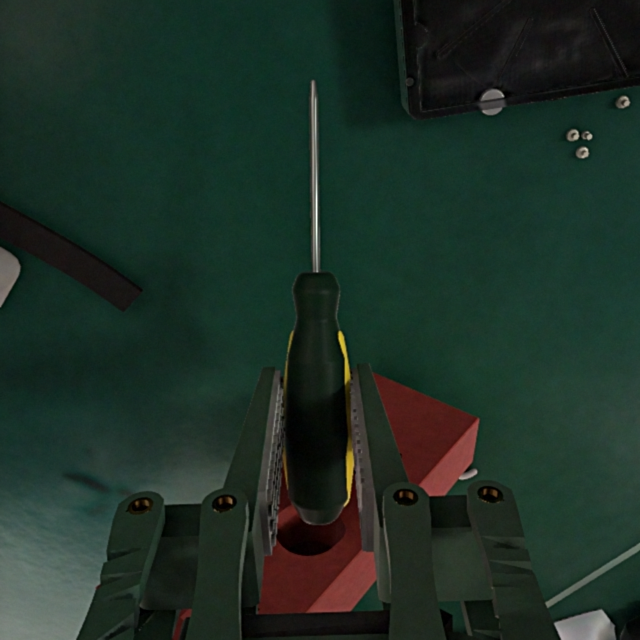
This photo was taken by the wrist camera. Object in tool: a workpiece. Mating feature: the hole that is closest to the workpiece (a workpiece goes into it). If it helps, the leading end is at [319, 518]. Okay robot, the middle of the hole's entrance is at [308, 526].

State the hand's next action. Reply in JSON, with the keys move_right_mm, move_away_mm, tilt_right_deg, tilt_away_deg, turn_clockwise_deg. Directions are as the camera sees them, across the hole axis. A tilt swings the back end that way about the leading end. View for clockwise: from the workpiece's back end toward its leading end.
{"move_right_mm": -4.0, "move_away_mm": -1.7, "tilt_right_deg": -1, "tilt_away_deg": -19, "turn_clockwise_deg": 0}
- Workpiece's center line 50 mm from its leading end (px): [317, 390]
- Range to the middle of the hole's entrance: 22.4 cm
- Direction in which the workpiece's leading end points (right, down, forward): [0.01, 0.98, 0.19]
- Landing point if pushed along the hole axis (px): [319, 522]
